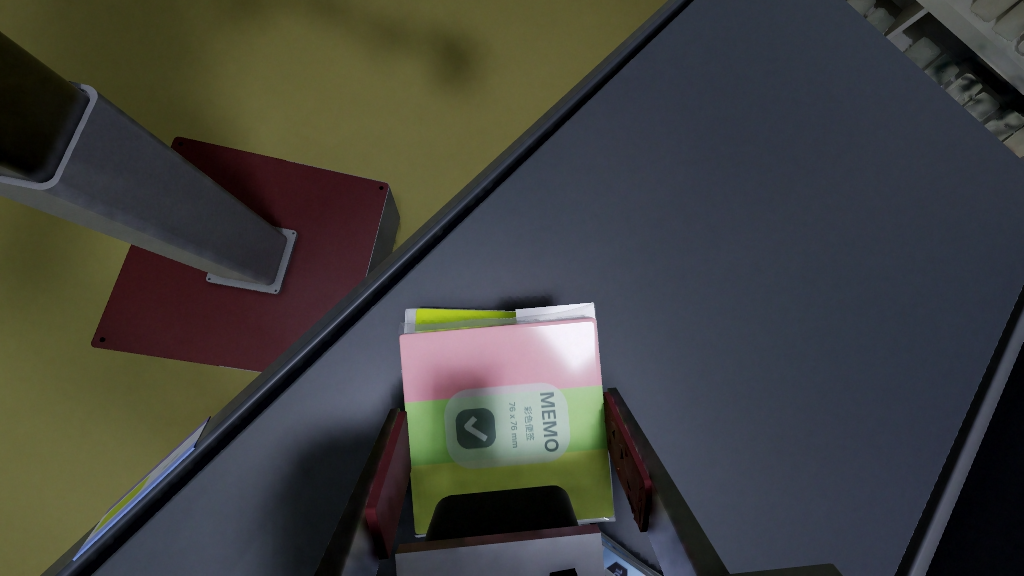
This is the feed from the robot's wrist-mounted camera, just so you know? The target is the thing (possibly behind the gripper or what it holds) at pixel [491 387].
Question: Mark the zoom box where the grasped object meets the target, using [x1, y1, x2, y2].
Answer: [250, 96, 730, 576]
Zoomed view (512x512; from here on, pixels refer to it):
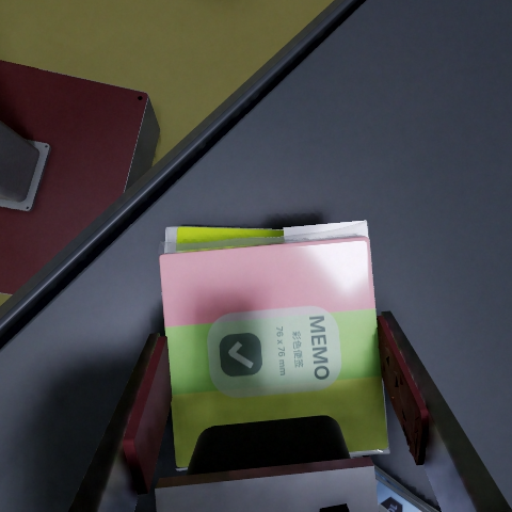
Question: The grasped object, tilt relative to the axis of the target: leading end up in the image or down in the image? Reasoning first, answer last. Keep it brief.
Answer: Leading end at [275, 344]
10 mm back along its center line: [275, 353]
If it were straight, that would be at [279, 348]
The difference has a component of 5.0 px down in the image
At about 2.89 px/mm, that's 5.0 / 2.89 = 1.7 mm
Its rear end leans asin(1.7 / 10) = 10° that way, so its leading end points up in the image
Answer: Up
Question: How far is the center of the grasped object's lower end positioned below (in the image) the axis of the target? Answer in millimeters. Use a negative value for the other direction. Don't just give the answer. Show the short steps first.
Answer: Leading end at [275, 344], target at [257, 311]
Gap along the axis ≈ 30.0 mm
Pushed straight on, it lands at [265, 334]
Its miss has a component of 23.5 px down in the image
Scale that way ≈ 2.24 px/mm
Offset = 23.5 / 2.24 = 10.5 mm
Answer: +10.5
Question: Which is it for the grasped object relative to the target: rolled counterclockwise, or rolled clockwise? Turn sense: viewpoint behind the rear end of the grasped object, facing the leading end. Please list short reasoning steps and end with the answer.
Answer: Across its leading end, its midline runs from [173, 353] to [377, 335]
Matched to the target, that would run from [173, 341] to [377, 346]
So it's rolled about 6° counterclockwise
Answer: Counterclockwise
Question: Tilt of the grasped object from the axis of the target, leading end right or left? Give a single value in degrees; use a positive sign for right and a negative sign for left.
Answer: +9
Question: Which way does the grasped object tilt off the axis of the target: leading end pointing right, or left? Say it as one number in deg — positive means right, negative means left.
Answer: +9
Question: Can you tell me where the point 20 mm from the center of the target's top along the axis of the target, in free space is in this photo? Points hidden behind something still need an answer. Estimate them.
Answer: [262, 314]
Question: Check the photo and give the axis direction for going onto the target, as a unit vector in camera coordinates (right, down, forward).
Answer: [-0.16, 0.19, 0.97]
